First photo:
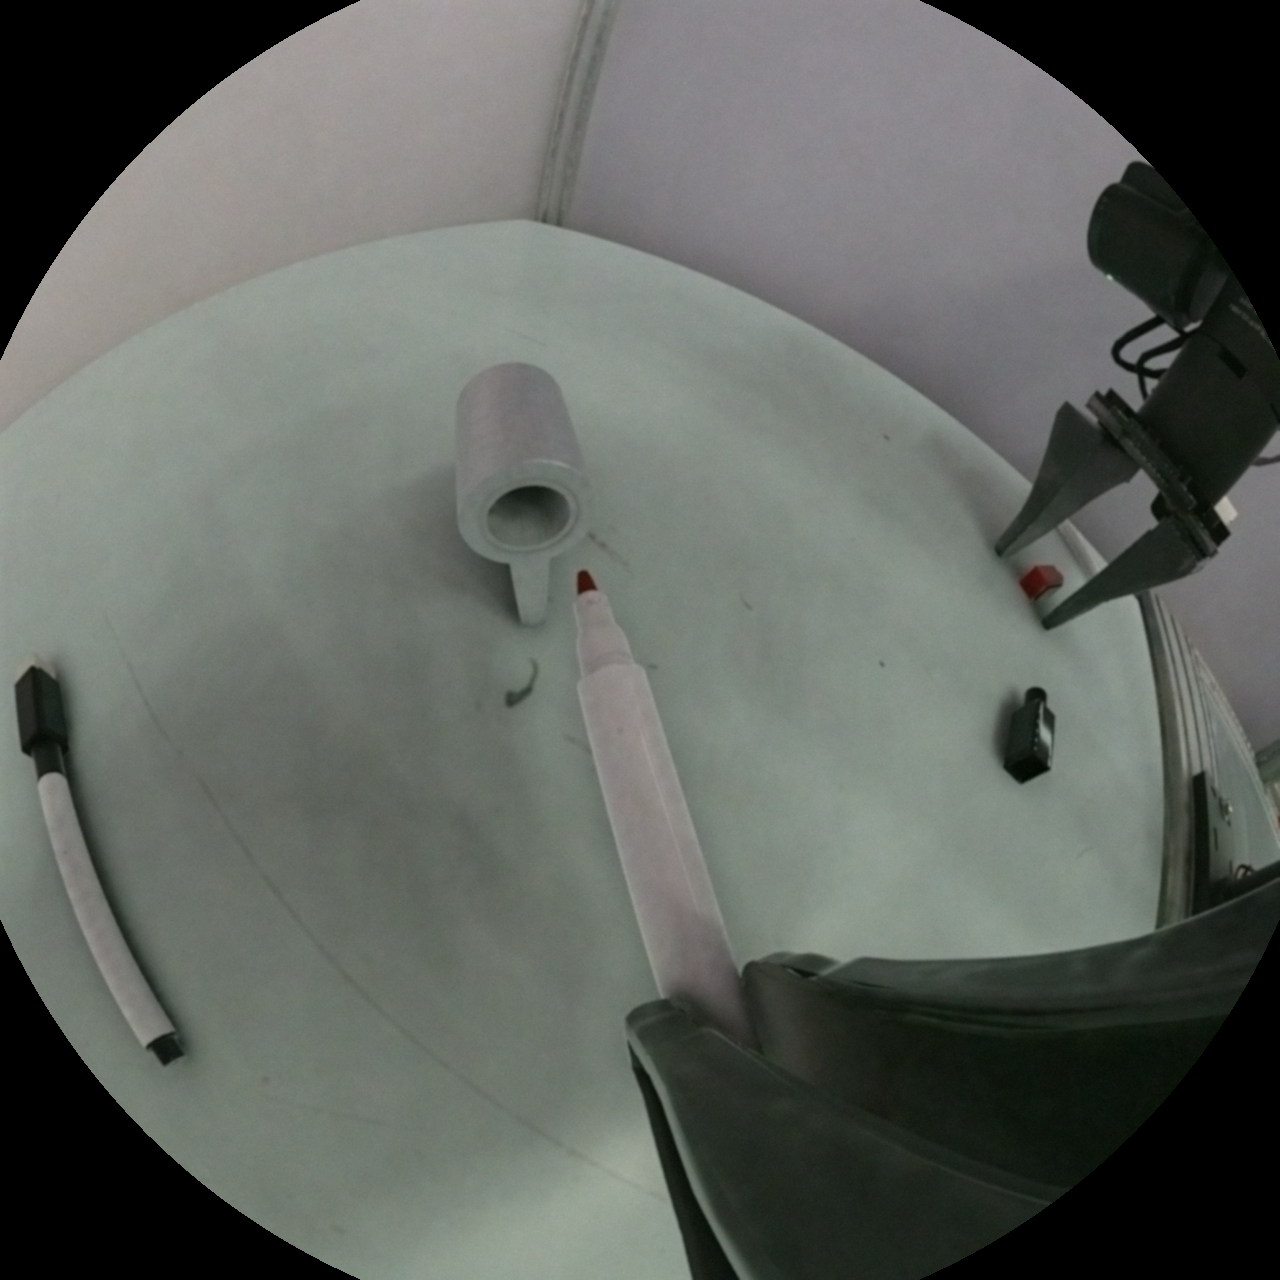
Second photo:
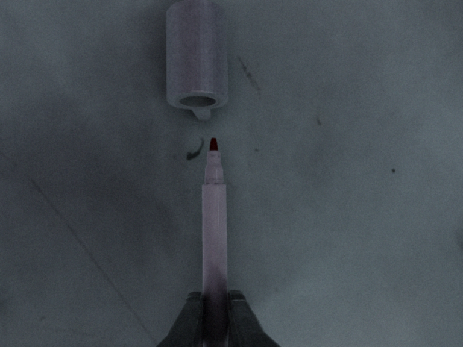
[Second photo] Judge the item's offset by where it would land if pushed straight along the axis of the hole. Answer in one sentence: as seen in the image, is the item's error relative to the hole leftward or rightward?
Its error is rightward.
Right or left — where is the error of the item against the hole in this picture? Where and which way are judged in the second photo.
Right
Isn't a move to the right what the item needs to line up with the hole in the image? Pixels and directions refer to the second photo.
No
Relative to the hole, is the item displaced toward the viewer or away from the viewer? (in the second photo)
Toward the viewer
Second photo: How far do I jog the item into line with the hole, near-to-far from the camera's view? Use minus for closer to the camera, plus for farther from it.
+2.5 mm
